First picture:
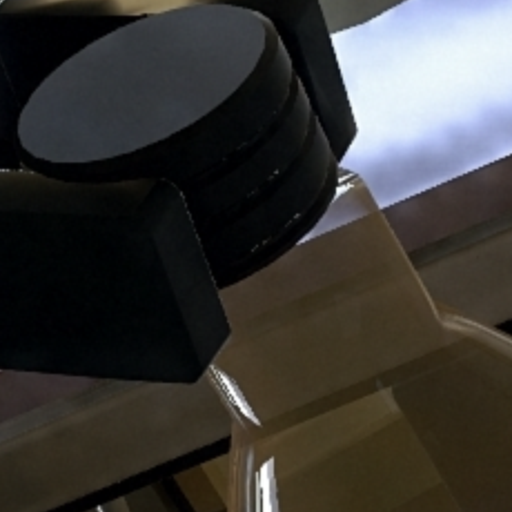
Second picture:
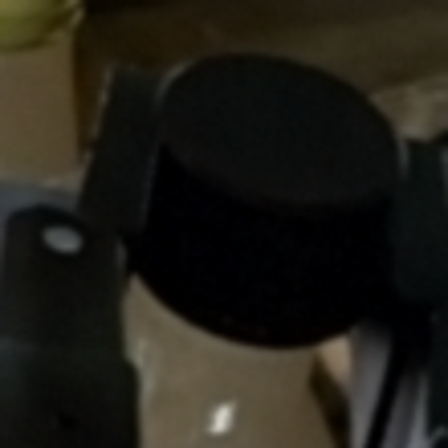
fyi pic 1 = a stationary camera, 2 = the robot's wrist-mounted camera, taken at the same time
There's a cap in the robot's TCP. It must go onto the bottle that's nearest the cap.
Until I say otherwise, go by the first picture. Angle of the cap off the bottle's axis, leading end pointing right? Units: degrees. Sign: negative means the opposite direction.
-4.4
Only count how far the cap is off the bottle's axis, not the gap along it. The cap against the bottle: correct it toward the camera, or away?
toward the camera
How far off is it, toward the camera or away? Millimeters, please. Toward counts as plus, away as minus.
-1.5 mm
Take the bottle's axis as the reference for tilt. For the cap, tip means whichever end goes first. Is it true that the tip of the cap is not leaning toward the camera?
Yes
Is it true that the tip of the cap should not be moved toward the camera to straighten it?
No
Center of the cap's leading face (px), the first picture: (209, 219)
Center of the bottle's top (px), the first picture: (262, 241)
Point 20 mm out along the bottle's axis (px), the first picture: (172, 92)
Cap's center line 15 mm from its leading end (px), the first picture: (153, 105)
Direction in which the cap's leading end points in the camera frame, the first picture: [0.36, 0.80, 0.48]
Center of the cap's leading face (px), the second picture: (248, 256)
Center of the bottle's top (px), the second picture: (232, 260)
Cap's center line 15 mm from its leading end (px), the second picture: (276, 146)
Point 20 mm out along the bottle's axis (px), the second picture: (268, 128)
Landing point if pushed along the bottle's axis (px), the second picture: (240, 286)
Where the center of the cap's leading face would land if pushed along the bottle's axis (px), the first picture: (229, 253)
